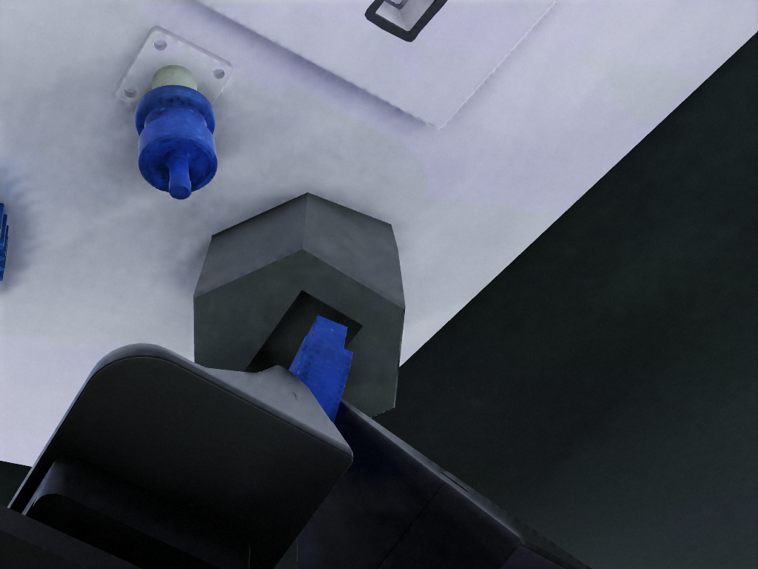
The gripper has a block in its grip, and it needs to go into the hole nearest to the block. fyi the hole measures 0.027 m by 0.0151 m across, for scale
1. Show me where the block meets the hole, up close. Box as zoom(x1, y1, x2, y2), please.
zoom(130, 120, 450, 440)
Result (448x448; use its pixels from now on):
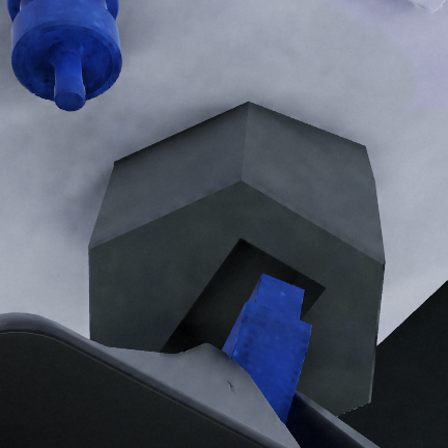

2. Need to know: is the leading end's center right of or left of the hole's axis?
right

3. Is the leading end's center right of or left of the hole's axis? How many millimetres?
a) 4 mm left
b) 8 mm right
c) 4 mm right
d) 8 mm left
c

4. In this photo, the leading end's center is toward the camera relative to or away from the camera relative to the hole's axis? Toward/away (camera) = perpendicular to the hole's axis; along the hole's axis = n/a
toward

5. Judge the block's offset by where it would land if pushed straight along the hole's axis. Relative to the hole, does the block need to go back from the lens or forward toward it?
Back from the lens, 4 mm.

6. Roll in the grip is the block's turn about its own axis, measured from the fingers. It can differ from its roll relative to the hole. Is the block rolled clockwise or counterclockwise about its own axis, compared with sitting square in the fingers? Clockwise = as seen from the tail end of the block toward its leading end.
counterclockwise

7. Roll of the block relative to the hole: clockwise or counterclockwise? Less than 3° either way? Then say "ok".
counterclockwise

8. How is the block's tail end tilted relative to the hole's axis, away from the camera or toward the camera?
away

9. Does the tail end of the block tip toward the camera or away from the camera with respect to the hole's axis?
away

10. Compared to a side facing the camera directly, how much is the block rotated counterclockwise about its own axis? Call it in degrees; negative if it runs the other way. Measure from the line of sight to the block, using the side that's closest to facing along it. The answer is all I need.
-13

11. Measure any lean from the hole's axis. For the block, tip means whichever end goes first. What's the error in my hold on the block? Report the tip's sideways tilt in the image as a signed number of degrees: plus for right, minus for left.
5°

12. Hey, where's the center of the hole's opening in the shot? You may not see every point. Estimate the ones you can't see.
(234, 328)

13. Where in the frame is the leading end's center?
(259, 327)

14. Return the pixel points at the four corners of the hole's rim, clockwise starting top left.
(240, 237), (326, 287), (229, 413), (145, 369)

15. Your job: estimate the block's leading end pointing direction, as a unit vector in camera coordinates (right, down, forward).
[0.07, -0.56, 0.82]

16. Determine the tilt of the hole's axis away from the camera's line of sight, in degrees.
31°

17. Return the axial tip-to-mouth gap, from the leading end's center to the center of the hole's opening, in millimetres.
6 mm

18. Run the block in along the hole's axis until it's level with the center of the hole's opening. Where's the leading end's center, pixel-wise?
(260, 306)
